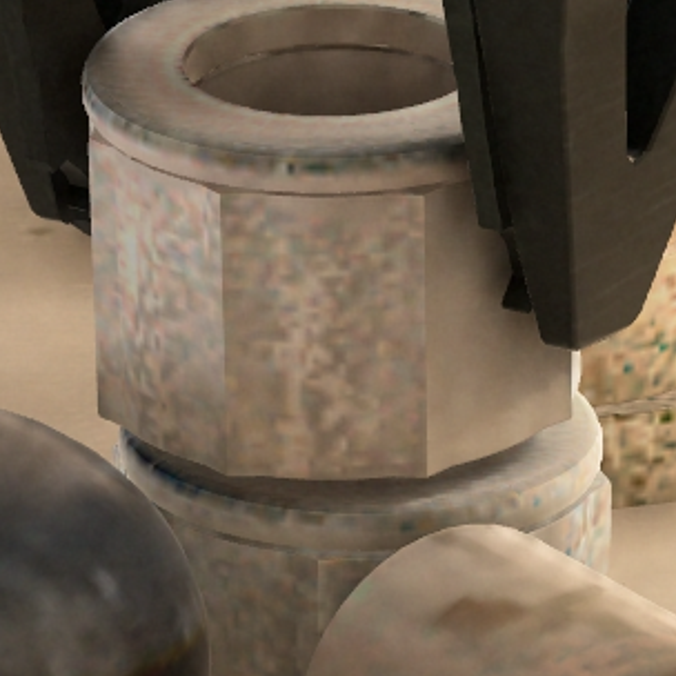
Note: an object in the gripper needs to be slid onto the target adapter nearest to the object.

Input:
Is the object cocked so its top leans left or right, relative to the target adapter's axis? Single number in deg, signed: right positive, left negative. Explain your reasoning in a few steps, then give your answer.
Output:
Leading end at [339, 378]
20 mm back along its center line: [335, 141]
If it were straight, that would be at [342, 137]
The difference has a component of 7.5 px left
At about 12.99 px/mm, that's 7.5 / 12.99 = 0.6 mm
Its top leans asin(0.6 / 20) = 2° that way, so its leading end points right
=> -2

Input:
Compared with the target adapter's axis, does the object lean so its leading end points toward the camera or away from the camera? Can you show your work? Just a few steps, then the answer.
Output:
Leading end at [339, 378]
20 mm back along its center line: [335, 141]
If it were straight, that would be at [342, 137]
The difference has a component of 4.5 px toward the camera
At about 4.35 px/mm, that's 4.5 / 4.35 = 1.0 mm
Its top leans asin(1.0 / 20) = 3° that way, so its leading end points away from the camera
=> Away

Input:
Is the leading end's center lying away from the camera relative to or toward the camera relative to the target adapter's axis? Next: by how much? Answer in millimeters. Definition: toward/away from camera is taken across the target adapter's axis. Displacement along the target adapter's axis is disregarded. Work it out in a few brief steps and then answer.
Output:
Leading end at [339, 378], target adapter at [360, 417]
Gap along the axis ≈ 3.0 mm
Pushed straight on, it lands at [339, 414]
Its miss has a component of 2.5 px away from the camera
Scale that way ≈ 4.77 px/mm
Offset = 2.5 / 4.77 = 0.5 mm
=> Away, 0.5 mm

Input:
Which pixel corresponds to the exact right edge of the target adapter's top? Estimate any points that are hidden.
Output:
[603, 420]

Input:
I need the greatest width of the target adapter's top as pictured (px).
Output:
482 px

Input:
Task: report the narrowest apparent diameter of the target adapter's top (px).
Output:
178 px

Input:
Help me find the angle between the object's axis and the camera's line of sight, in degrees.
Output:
65°

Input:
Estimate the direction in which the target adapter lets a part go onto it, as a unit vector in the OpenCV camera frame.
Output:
[-0.02, 0.94, 0.34]

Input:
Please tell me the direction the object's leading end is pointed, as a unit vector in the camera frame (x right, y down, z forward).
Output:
[0.01, 0.92, 0.39]

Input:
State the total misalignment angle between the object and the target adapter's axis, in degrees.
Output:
3°
